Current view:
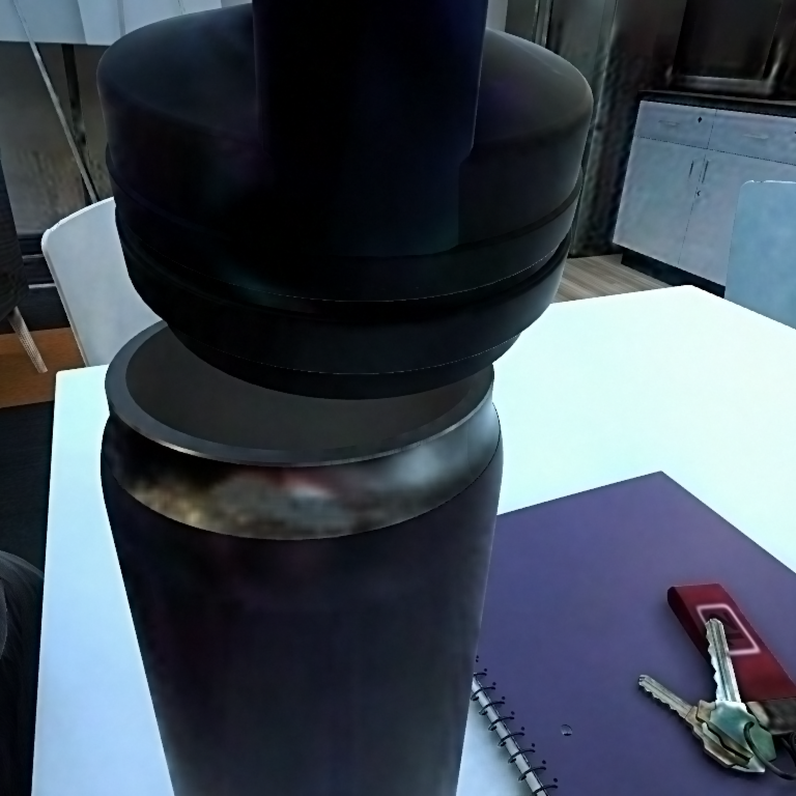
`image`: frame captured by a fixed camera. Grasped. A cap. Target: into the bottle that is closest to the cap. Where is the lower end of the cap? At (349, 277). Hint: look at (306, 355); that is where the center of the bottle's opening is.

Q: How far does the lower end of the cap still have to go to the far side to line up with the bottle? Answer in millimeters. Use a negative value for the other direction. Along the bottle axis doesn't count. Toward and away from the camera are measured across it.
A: 2.5
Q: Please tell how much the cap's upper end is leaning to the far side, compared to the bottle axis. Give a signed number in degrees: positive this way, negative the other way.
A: -13.0
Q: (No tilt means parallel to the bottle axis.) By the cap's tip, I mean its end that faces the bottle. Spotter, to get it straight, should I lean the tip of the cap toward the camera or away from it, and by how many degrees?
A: Toward the camera, 13.0°
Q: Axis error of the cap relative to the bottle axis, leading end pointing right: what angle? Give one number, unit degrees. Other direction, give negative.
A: -0.5
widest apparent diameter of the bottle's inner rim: 351 px
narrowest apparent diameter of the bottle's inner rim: 154 px
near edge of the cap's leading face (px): (356, 399)
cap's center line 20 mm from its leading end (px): (350, 176)
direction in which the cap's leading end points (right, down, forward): [-0.07, 0.74, 0.67]
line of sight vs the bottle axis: 64.3°
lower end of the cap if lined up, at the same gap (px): (303, 273)
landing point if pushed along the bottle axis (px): (349, 360)
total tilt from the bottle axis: 13.0°
